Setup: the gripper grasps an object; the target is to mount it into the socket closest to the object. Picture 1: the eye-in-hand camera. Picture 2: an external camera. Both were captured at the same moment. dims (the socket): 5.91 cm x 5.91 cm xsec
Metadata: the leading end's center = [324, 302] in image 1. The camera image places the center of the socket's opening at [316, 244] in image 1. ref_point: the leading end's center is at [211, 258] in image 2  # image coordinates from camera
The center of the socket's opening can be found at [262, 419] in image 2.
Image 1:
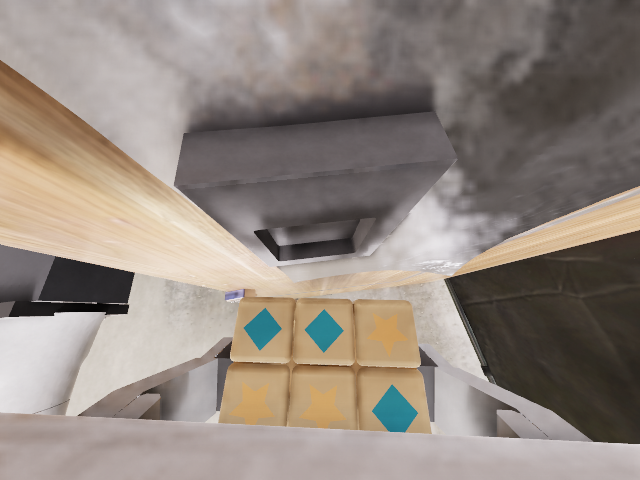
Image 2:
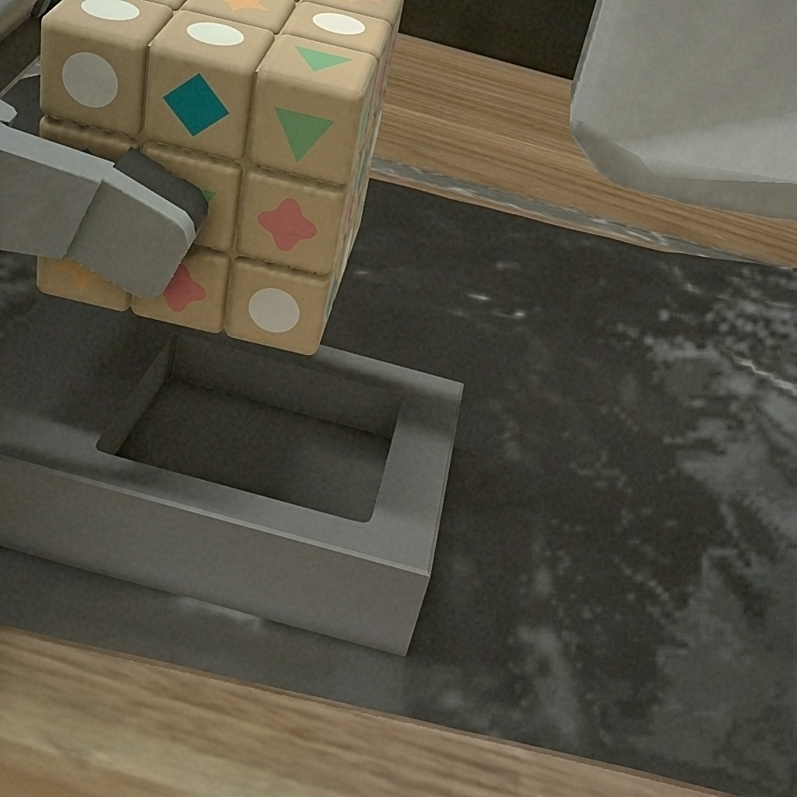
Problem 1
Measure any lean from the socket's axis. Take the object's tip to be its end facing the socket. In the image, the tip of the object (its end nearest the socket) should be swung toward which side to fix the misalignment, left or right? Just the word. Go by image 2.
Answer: left
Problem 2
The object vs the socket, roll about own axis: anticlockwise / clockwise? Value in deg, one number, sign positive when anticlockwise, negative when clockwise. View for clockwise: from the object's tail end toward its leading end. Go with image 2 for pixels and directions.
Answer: 1
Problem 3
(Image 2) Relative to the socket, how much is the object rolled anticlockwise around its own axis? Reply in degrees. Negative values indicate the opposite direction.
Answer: 1
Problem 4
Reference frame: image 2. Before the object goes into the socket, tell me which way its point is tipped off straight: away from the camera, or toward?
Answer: Away
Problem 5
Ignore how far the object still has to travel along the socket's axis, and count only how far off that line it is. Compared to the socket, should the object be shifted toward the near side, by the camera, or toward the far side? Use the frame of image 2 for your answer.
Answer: Toward the near side, 3.1 mm.
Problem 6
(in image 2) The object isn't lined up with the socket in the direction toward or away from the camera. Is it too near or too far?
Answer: Too far
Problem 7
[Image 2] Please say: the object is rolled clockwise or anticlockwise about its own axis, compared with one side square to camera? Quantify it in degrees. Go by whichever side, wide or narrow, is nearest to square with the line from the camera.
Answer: clockwise, 11 degrees
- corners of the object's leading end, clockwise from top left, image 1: [239, 295], [412, 299], [371, 306], [278, 304]
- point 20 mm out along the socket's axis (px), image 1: [320, 276]
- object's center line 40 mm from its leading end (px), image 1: [323, 413]
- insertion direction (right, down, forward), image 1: [-0.12, -0.93, 0.35]
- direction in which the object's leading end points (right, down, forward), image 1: [0.02, -0.93, 0.38]
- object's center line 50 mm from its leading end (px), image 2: [237, 33]
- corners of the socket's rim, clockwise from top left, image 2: [174, 332], [404, 395], [369, 525], [91, 449]
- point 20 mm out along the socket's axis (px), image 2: [279, 342]
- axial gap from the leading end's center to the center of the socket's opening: 34.9 mm
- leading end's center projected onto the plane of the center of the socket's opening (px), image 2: [186, 398]
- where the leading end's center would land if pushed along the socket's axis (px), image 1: [316, 233]
